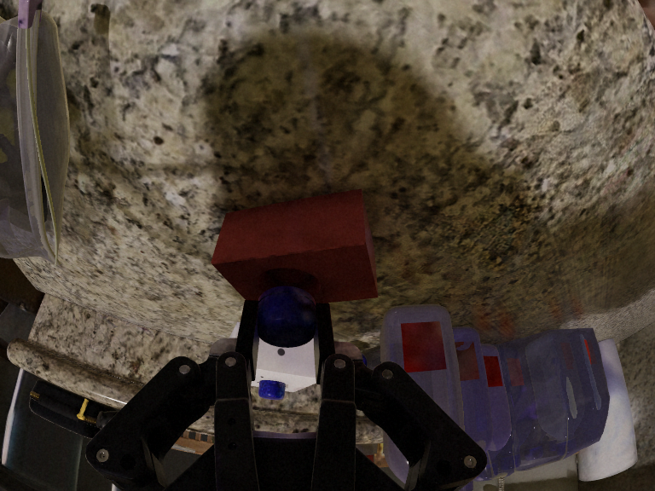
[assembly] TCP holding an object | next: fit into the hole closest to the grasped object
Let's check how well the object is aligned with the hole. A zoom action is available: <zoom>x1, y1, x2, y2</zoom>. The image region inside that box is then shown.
<zoom>230, 260, 340, 370</zoom>
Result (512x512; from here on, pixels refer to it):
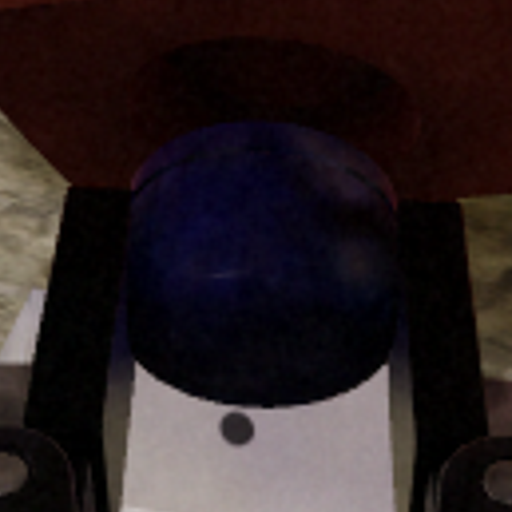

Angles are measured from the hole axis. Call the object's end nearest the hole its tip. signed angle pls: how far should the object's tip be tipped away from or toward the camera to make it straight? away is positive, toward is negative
-12°

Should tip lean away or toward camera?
toward

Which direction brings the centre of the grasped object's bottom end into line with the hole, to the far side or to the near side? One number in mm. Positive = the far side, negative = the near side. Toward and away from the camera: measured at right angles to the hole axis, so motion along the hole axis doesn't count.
-4

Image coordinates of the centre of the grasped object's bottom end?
(262, 209)

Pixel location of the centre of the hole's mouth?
(272, 118)

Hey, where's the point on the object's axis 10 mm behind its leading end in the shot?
(260, 281)

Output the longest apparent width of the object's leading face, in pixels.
269 px

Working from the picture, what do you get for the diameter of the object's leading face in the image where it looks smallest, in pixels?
165 px

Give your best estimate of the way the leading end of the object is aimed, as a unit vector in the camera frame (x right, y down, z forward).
[-0.06, -0.65, 0.76]

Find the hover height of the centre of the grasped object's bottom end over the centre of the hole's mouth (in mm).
10 mm

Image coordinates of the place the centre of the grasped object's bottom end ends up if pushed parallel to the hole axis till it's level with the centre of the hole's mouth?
(270, 133)

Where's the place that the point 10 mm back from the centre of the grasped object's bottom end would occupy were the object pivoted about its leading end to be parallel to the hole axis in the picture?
(254, 290)
